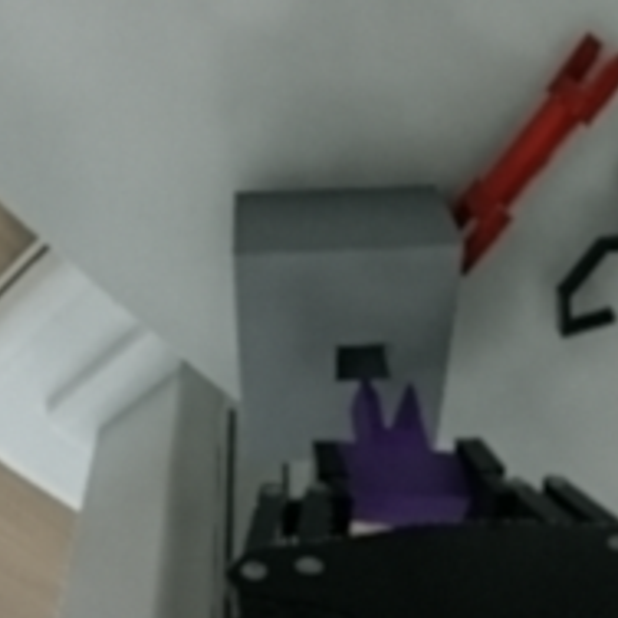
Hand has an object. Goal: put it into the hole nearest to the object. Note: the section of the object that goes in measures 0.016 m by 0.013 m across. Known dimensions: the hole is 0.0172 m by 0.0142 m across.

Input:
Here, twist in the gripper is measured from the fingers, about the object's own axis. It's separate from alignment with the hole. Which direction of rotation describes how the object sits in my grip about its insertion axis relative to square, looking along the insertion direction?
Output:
Clockwise

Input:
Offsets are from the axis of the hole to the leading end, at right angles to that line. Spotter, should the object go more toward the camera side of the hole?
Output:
Yes

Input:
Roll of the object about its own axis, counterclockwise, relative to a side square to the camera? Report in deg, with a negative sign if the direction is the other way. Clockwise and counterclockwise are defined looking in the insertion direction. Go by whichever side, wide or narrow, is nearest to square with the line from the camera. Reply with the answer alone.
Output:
-26

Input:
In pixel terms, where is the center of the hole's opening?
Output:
(364,362)

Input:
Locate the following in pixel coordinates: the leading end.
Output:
(381,396)

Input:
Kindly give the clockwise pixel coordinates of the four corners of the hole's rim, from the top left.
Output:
(336,345), (394,342), (391,379), (334,382)

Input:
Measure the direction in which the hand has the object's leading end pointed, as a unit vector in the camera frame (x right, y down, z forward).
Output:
[0.00, -0.38, 0.93]

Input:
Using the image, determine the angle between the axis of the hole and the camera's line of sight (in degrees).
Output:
40°

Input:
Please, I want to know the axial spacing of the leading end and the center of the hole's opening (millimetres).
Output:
8.6 mm

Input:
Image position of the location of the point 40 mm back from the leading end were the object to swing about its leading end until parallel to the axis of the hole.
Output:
(403,499)

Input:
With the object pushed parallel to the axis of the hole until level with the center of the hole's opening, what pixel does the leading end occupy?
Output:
(377,377)

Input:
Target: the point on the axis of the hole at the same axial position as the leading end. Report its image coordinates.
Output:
(368,381)
